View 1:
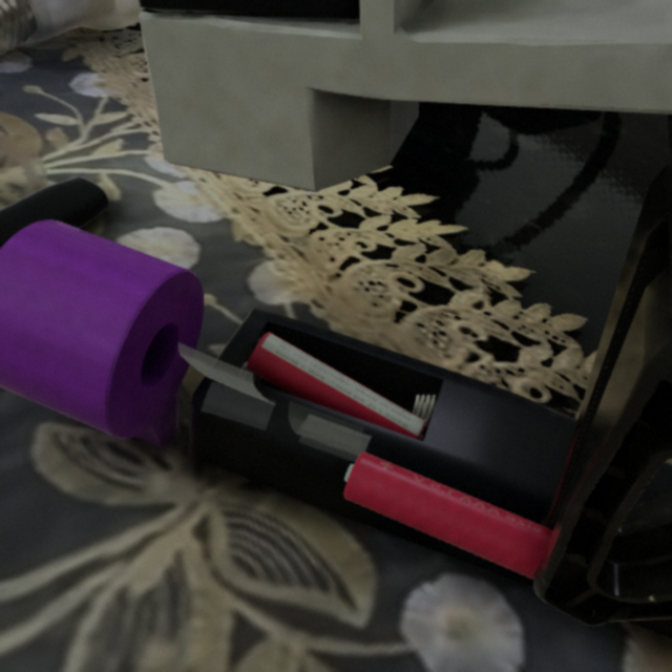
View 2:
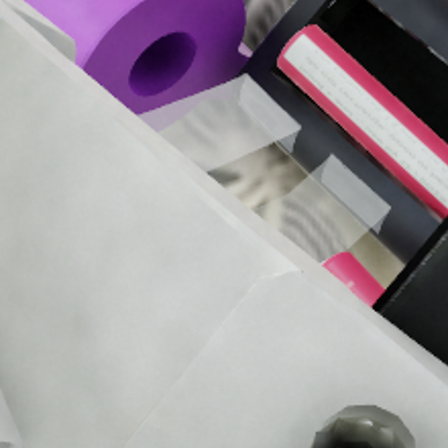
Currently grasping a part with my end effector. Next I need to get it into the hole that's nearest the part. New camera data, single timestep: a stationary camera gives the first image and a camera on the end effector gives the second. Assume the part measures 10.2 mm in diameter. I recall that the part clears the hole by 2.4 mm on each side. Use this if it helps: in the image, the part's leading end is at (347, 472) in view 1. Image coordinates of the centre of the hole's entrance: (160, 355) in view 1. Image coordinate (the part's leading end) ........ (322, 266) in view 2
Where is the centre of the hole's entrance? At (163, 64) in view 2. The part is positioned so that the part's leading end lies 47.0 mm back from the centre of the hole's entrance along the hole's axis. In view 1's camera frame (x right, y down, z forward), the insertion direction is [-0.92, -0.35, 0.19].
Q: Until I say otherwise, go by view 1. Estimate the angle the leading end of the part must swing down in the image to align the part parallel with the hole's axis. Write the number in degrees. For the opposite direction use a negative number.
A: +0.4
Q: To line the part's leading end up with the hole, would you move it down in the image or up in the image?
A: up
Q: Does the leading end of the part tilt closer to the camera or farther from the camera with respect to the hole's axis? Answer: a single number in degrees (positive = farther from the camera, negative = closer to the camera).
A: +0.2
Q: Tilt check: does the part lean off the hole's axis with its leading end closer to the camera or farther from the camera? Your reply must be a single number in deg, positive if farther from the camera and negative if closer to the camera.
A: +0.2
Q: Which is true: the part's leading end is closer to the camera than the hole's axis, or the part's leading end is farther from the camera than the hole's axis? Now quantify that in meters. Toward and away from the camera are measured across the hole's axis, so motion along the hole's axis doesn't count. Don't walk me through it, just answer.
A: farther, 0.002 m
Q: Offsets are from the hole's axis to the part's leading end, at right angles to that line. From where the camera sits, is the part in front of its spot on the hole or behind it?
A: behind
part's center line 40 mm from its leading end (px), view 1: (535, 551)
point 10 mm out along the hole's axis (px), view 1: (201, 372)
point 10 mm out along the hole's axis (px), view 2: (194, 99)
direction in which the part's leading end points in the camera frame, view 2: [-0.68, -0.65, 0.34]
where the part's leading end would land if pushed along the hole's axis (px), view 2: (164, 91)
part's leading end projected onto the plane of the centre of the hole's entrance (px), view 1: (148, 389)
